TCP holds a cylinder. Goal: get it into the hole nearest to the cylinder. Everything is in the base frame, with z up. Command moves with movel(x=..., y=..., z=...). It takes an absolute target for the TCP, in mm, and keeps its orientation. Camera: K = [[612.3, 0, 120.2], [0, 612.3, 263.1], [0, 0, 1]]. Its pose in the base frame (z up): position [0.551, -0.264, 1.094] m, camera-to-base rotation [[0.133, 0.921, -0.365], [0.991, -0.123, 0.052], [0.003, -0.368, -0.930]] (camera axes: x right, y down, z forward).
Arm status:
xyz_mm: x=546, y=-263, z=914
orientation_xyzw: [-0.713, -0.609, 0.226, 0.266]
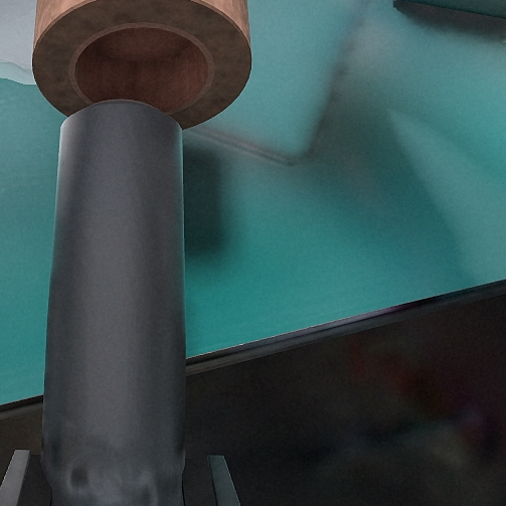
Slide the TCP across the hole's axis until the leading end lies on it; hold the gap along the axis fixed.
movel(x=547, y=-257, z=913)

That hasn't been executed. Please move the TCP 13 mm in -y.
movel(x=546, y=-276, z=914)
